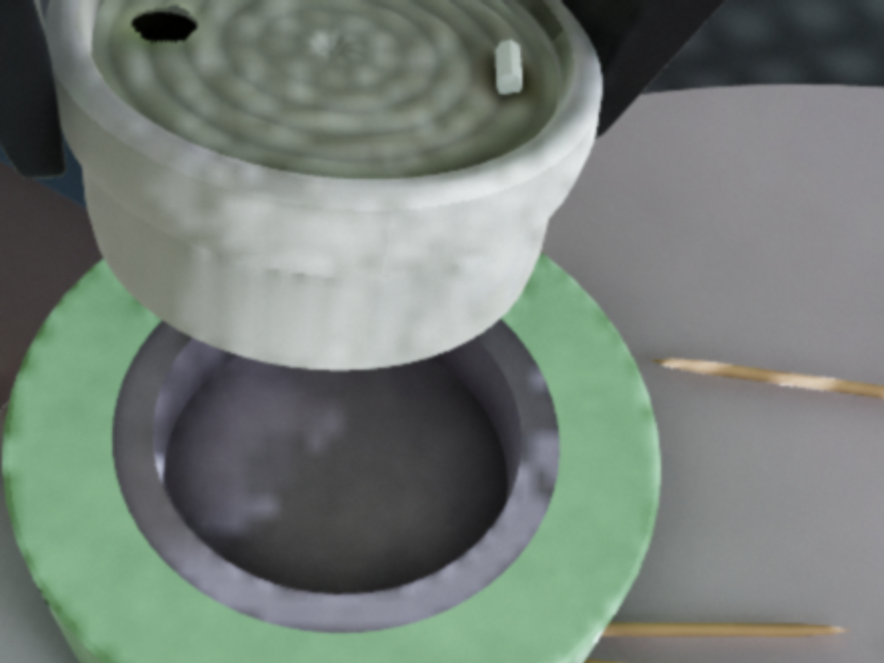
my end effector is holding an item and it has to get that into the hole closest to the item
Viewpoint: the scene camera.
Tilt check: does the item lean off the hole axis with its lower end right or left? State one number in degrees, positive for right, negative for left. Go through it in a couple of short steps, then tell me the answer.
Lower end at (319, 213)
20 mm back along its center line: (332, 27)
If it were straight, that would be at (321, 50)
The difference has a component of 10.8 px right
At about 11.18 px/mm, that's 10.8 / 11.18 = 1.0 mm
Its upper end leans asin(1.0 / 20) = 3° that way, so its lower end points left
So: -3
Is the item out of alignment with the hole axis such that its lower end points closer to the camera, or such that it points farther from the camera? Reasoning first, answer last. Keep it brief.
If it were straight, the item would be seen about 44° from end-on
It's seen about 54° from end-on
Its upper end leans 54 - 44 = 10° farther from the camera, so its lower end points closer to the camera
So: Closer
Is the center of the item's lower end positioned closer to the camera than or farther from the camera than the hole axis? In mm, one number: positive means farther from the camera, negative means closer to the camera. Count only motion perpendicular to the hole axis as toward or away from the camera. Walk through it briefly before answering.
Lower end at (319, 213), hole at (339, 426)
Gap along the axis ≈ 41.8 mm
Pushed straight in, it lands at (316, 430)
Its miss has a component of 4.1 px closer to the camera
Scale that way ≈ 6.02 px/mm
Offset = 4.1 / 6.02 = 0.7 mm
So: -0.7
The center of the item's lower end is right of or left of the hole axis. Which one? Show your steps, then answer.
Lower end at (319, 213), hole at (339, 426)
Gap along the axis ≈ 41.8 mm
Pushed straight in, it lands at (316, 430)
Its miss has a component of 22.8 px left
Scale that way ≈ 7.13 px/mm
Offset = 22.8 / 7.13 = 3.2 mm
So: Left
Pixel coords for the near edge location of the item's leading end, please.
(314, 370)
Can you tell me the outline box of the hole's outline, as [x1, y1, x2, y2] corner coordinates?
[153, 281, 521, 594]
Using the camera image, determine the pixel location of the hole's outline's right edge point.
(521, 433)
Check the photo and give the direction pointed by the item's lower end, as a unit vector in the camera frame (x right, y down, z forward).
[-0.12, 0.57, 0.81]
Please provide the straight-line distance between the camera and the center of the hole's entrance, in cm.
15.4 cm
